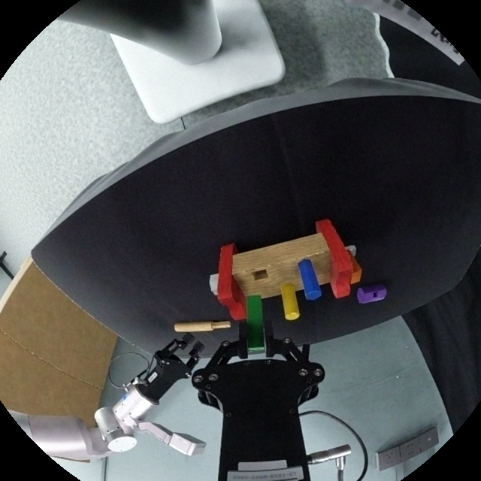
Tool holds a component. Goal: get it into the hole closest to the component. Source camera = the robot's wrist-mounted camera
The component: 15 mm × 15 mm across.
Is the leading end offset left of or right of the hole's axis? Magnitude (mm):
Left, 9 mm
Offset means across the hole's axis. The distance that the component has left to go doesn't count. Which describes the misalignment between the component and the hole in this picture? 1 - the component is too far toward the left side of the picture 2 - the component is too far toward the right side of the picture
1
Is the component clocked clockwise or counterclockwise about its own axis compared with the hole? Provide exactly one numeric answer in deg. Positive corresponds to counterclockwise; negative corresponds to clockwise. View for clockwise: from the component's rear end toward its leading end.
-13
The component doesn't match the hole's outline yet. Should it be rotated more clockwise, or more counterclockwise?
It should be rotated more counterclockwise.
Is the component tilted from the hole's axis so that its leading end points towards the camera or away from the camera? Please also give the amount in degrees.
Towards, 11 deg
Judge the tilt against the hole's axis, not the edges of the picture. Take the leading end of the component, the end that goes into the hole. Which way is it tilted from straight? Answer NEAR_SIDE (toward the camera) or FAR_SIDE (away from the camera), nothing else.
NEAR_SIDE
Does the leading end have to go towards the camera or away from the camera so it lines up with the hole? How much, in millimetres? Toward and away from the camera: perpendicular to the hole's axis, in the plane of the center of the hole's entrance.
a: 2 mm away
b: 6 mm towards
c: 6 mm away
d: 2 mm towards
b
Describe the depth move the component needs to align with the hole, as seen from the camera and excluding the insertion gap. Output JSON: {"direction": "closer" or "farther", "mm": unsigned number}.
{"direction": "closer", "mm": 6}
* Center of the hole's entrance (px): (260, 275)
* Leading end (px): (253, 297)
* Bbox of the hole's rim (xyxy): [251, 269, 268, 280]
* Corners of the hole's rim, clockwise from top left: (251, 272), (265, 269), (268, 277), (255, 280)
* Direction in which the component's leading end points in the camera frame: [-0.02, -0.78, 0.63]
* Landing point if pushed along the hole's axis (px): (253, 279)
